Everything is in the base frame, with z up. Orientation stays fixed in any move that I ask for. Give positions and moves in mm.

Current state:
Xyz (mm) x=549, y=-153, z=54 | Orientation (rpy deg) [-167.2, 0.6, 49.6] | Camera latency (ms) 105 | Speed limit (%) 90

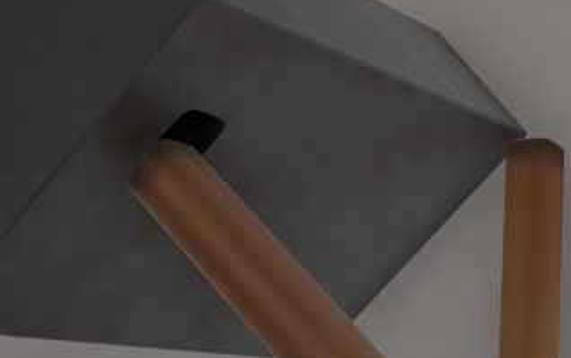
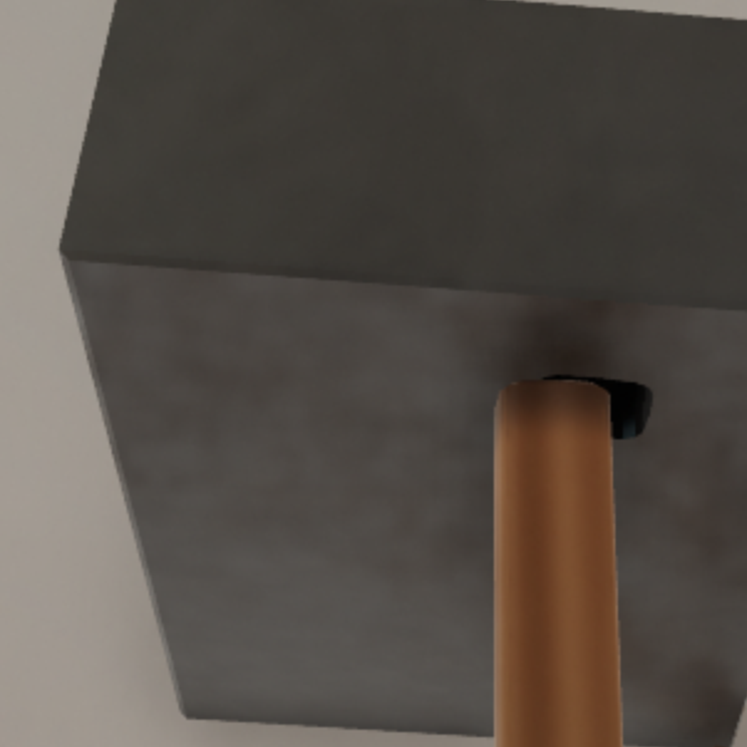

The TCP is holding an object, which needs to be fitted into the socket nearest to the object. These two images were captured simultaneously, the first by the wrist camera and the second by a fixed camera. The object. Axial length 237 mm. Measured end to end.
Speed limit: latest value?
90%
